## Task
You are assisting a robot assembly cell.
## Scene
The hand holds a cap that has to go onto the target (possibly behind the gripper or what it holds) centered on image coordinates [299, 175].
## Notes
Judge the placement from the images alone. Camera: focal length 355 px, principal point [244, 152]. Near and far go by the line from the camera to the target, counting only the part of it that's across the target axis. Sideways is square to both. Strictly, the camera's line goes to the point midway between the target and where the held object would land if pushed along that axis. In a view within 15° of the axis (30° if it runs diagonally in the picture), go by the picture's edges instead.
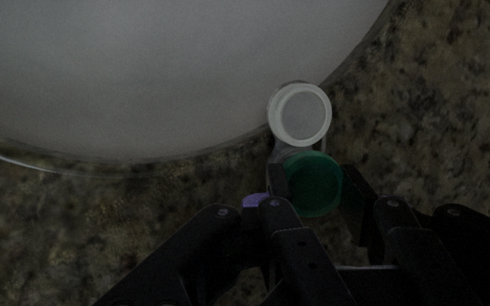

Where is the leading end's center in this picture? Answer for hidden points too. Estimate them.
[309, 180]

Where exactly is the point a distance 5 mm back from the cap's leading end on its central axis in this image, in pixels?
[311, 184]

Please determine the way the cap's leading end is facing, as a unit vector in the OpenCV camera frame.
[-0.01, -0.33, 0.94]

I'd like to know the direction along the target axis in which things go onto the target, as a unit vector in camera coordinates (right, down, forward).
[-0.29, -0.21, 0.93]

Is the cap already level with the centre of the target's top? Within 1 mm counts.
no

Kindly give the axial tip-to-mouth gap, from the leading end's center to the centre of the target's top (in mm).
10.3 mm

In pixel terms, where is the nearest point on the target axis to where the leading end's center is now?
[308, 181]

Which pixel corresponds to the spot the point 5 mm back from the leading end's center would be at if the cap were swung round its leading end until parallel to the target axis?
[314, 183]

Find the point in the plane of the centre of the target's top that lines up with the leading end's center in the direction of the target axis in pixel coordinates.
[299, 174]

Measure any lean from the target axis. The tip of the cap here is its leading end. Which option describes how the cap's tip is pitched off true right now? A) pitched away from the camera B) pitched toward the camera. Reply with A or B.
A

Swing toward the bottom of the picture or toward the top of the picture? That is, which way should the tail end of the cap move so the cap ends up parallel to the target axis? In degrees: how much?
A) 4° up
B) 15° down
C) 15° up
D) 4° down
C

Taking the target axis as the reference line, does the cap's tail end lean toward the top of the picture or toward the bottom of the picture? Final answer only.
down

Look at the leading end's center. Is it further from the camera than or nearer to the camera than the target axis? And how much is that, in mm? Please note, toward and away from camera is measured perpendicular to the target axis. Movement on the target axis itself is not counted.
further, 0.1 mm
